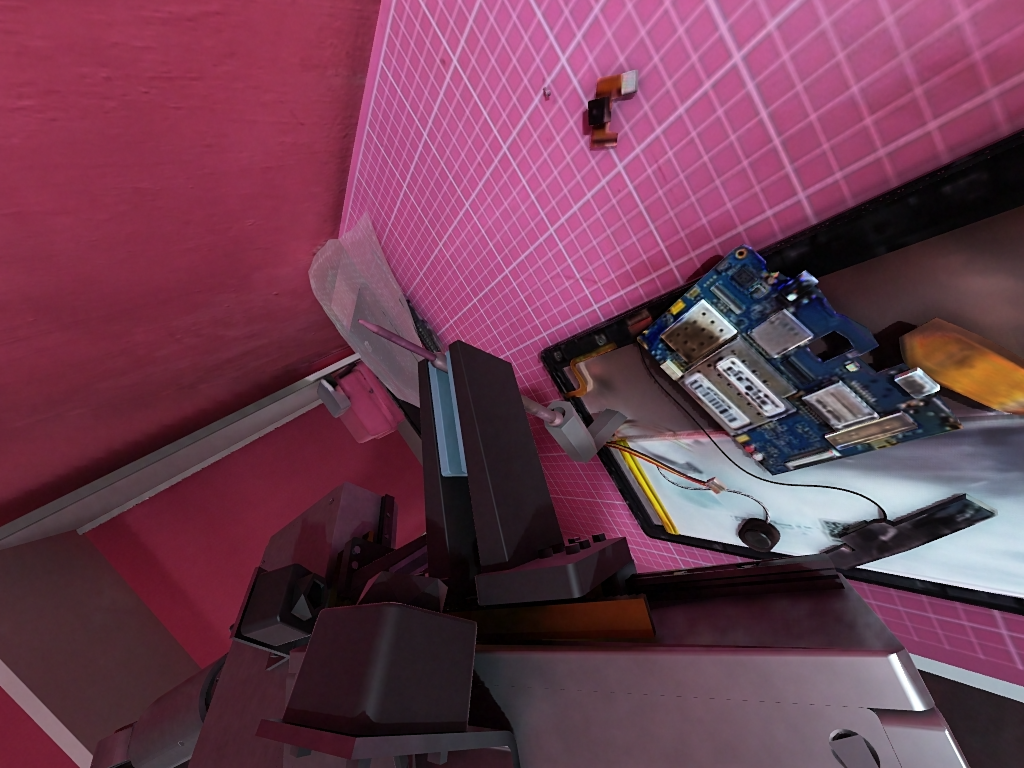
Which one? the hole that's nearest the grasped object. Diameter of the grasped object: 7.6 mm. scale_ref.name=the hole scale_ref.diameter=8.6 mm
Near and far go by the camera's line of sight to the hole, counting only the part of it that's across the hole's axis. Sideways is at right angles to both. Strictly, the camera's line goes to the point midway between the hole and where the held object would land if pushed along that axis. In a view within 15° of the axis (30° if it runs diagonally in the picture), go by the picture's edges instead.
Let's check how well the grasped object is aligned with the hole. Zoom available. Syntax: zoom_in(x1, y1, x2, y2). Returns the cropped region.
zoom_in(500, 360, 600, 460)
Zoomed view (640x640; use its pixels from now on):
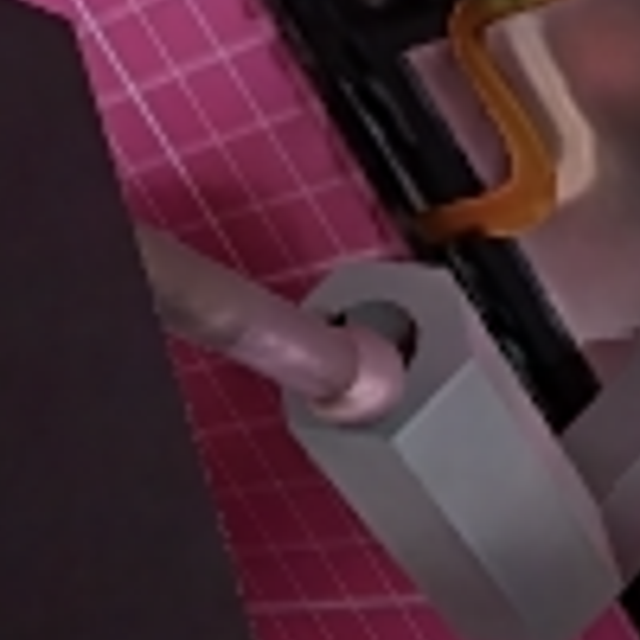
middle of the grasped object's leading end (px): (365, 383)
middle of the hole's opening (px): (367, 346)
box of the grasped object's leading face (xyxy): [322, 336, 409, 431]
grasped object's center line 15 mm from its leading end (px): (267, 334)
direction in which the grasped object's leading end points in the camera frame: [0.57, 0.31, 0.76]
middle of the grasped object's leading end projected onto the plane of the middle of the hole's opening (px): (377, 399)
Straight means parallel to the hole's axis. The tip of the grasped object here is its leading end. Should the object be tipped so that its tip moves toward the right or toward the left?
Its tip should move toward the left.
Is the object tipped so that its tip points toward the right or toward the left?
Its tip points toward the right.
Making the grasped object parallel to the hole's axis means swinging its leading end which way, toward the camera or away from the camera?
toward
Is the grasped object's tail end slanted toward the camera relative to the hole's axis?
yes
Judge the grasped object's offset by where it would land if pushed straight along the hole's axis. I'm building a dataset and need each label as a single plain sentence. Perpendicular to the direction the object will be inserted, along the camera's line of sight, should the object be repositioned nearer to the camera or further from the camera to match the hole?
It should be repositioned further from the camera.
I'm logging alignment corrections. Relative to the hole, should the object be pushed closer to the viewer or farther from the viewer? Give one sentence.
It should be pushed farther from the viewer.
